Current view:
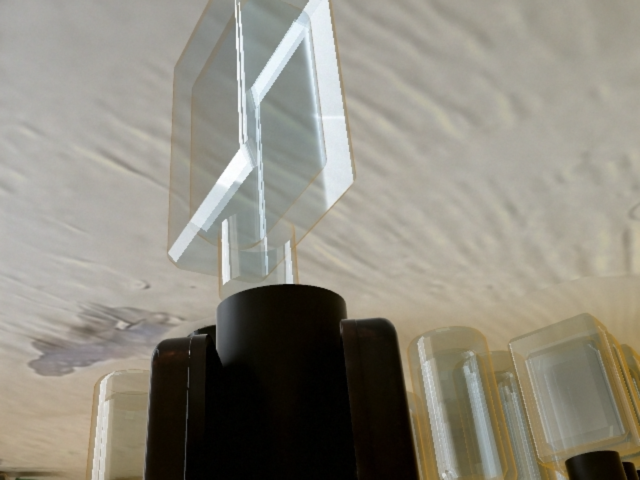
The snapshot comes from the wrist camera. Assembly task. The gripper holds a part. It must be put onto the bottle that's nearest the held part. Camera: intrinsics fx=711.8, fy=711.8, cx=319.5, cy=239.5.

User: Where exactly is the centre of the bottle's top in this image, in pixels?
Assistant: [259, 293]

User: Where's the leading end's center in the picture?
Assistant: [281, 311]

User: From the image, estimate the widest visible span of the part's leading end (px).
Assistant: 130

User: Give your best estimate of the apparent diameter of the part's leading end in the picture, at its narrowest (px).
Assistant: 50

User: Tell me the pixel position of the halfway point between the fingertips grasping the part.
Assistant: [281, 358]

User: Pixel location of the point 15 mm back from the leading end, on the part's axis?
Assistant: [286, 412]

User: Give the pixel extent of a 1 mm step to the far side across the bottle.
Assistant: 3.1

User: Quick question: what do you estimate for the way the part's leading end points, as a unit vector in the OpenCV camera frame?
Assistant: [-0.07, -0.88, 0.46]

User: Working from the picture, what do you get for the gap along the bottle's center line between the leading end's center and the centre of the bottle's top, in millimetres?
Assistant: 5.1

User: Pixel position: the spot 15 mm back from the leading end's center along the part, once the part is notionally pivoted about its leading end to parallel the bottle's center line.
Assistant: [287, 409]

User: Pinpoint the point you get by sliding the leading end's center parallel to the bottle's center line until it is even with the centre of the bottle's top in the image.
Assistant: [279, 281]

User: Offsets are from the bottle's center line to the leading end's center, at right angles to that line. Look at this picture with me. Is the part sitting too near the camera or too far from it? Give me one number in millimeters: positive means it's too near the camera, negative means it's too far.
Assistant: +3.5 mm

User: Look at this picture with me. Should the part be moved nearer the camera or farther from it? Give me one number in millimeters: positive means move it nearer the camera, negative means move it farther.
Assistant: -3.5 mm

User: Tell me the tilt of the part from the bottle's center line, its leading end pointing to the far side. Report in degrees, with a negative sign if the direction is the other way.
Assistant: -5

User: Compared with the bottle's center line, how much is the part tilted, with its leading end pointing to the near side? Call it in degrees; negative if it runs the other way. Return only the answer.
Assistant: 5
